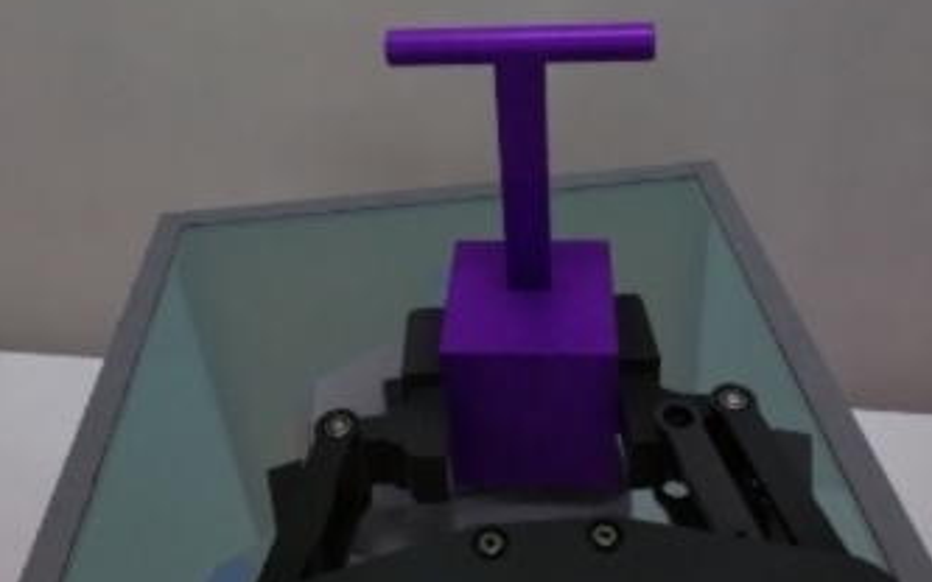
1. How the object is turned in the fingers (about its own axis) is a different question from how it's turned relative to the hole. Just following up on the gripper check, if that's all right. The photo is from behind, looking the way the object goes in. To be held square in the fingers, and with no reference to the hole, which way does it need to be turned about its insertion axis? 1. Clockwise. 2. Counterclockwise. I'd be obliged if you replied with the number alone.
2
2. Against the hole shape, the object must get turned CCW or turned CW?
CCW
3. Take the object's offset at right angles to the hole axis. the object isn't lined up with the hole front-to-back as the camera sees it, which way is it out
forward, toward the camera
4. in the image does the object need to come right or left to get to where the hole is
left
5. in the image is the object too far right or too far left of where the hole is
too far right
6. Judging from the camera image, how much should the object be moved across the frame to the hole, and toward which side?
15 mm toward the left
